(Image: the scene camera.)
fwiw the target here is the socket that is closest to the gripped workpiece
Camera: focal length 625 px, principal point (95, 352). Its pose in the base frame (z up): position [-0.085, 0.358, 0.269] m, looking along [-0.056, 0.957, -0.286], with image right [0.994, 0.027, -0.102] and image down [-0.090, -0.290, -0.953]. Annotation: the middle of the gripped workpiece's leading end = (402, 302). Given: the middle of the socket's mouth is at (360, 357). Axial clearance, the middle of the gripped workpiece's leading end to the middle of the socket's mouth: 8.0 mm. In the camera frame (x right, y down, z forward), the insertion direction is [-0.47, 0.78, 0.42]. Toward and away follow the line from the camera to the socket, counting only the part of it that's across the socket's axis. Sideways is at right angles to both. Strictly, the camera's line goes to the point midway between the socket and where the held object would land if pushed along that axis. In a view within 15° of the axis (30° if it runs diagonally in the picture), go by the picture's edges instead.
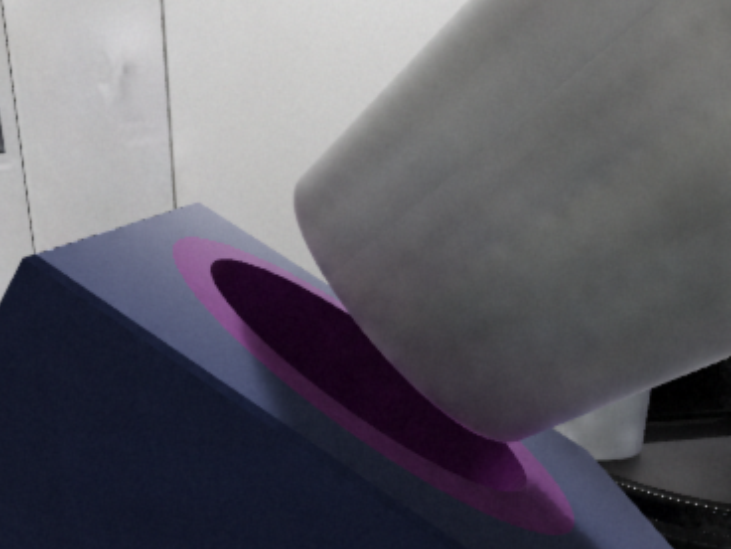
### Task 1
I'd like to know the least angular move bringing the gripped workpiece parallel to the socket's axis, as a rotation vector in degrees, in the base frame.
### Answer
[-13, -10, 7]

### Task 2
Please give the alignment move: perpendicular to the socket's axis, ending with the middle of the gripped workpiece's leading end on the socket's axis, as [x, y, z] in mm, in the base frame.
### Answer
[0.4, 0.0, -0.3]

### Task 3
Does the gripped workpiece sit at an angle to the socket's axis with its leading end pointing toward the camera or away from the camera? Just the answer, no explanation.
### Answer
Away

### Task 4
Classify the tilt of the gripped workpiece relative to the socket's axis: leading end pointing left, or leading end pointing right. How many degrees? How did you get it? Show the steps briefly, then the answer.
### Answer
Leading end at (402, 302)
30 mm back along its center line: (706, 92)
If it were straight, that would be at (616, 45)
The difference has a component of 99.9 px right
At about 12.32 px/mm, that's 99.9 / 12.32 = 8.1 mm
Its back end leans asin(8.1 / 30) = 16° that way, so its leading end points left
So: 16° left
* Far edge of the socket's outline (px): (379, 334)
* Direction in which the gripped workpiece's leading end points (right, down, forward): [-0.58, 0.55, 0.60]
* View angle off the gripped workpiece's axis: 76°
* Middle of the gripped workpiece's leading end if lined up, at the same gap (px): (405, 304)
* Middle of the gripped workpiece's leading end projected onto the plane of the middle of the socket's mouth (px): (357, 356)
